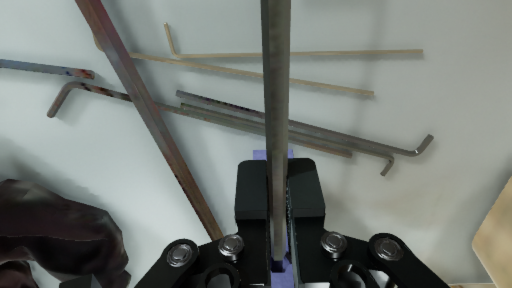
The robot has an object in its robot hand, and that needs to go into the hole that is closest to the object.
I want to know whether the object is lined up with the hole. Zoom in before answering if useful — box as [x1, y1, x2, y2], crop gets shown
[210, 178, 320, 288]
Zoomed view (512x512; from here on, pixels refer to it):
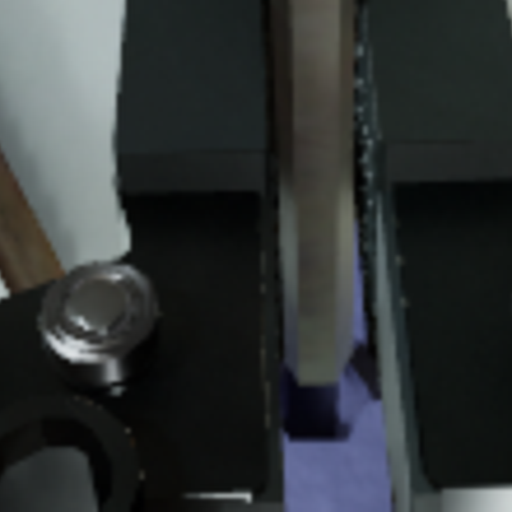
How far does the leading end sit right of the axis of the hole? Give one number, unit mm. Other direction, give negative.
0
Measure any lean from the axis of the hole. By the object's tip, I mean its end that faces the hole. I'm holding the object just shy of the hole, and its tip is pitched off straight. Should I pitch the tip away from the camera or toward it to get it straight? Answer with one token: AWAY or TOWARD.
TOWARD
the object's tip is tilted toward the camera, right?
no
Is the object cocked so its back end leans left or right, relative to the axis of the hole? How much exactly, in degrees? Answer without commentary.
1 degree left
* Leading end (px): (316, 358)
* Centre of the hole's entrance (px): (316, 394)
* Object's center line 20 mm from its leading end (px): (314, 187)
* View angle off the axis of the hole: 33 degrees
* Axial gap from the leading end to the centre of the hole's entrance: 4 mm
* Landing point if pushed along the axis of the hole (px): (315, 393)
